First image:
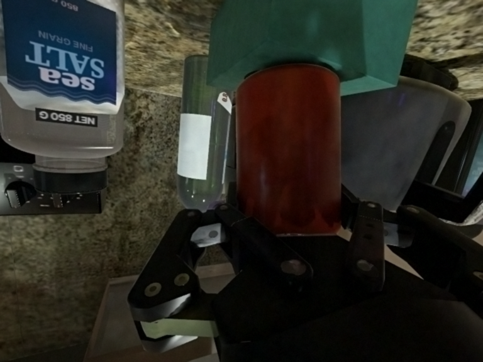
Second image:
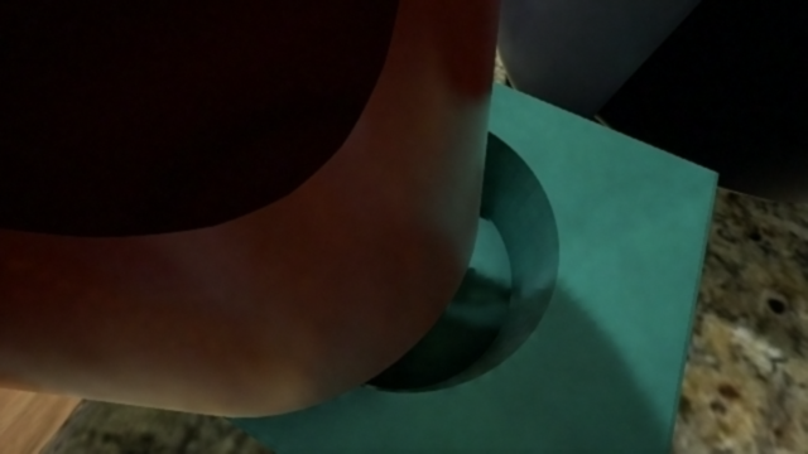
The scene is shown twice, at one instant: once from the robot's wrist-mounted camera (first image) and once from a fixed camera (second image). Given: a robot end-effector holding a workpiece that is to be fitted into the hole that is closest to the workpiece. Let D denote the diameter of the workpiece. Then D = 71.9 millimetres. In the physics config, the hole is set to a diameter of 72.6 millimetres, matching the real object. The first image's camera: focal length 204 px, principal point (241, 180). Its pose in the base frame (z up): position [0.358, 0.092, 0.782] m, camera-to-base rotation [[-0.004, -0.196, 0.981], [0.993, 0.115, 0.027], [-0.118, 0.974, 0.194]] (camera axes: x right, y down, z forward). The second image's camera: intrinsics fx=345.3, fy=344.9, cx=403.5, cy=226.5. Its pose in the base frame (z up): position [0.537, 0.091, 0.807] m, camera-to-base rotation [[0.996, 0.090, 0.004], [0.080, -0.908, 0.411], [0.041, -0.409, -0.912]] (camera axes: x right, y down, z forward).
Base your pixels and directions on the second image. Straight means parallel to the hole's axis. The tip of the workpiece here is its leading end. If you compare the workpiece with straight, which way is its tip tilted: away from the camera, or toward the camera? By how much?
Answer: Toward the camera, 10 degrees
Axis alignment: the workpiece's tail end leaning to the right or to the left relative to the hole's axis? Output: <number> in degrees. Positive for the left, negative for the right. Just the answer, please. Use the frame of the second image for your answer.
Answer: 7
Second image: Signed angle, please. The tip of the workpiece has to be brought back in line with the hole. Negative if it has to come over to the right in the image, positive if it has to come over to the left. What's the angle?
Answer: 7°
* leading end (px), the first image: (285, 88)
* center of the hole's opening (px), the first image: (288, 84)
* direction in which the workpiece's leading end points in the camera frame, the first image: [-0.01, -1.00, -0.02]
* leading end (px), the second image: (300, 221)
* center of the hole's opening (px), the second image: (406, 223)
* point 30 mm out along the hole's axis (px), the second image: (415, 145)
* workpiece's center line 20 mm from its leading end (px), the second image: (252, 152)
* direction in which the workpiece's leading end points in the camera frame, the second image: [0.13, 0.53, 0.84]
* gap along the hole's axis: 0.009 m
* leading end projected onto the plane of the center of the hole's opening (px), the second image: (309, 237)
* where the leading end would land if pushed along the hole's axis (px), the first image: (287, 74)
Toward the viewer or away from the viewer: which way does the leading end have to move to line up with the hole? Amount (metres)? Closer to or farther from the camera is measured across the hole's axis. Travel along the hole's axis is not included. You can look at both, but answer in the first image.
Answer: away, 0.023 m
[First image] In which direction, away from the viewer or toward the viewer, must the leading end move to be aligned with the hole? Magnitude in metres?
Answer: away, 0.023 m
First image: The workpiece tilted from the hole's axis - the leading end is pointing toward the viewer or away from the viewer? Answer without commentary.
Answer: away
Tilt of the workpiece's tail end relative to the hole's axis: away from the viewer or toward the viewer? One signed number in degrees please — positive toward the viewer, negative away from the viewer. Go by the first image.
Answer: 9
